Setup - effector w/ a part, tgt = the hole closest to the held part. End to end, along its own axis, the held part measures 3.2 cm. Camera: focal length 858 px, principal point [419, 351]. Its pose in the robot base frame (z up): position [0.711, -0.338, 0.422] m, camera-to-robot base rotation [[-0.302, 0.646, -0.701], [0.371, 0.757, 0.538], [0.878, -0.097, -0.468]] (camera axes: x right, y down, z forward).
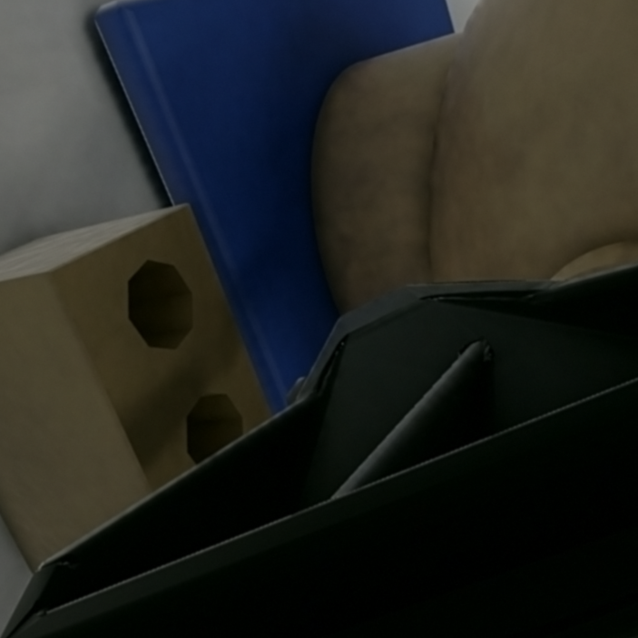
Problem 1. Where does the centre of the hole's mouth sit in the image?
[216, 434]
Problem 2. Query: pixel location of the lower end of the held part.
[290, 401]
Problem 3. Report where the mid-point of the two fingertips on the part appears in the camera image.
[460, 323]
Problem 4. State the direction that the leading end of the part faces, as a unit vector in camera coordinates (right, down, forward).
[-0.83, 0.27, 0.48]
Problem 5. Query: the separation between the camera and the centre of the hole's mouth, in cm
14.1 cm
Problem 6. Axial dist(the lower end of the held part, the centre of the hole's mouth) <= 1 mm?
no
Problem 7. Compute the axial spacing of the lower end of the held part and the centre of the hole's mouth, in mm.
12 mm
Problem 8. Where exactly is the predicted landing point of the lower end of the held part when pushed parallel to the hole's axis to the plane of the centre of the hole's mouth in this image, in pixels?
[231, 406]
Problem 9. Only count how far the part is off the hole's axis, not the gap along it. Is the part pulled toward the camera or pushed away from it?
pushed
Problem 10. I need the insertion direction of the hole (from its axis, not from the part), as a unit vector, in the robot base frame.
[0.00, 0.00, -1.00]
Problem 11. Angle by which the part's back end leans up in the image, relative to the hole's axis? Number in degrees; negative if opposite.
10
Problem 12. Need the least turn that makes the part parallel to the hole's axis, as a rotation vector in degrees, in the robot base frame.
[-9, 5, 0]
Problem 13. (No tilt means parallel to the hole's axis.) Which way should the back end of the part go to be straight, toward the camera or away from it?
Away from the camera, by 2°.
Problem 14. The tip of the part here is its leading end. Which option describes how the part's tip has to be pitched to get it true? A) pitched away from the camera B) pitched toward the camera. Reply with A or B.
B
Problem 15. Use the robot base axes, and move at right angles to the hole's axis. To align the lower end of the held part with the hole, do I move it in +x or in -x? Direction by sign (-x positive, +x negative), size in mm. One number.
-6
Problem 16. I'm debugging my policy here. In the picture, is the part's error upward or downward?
Upward
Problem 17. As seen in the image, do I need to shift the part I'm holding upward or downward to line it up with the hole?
downward
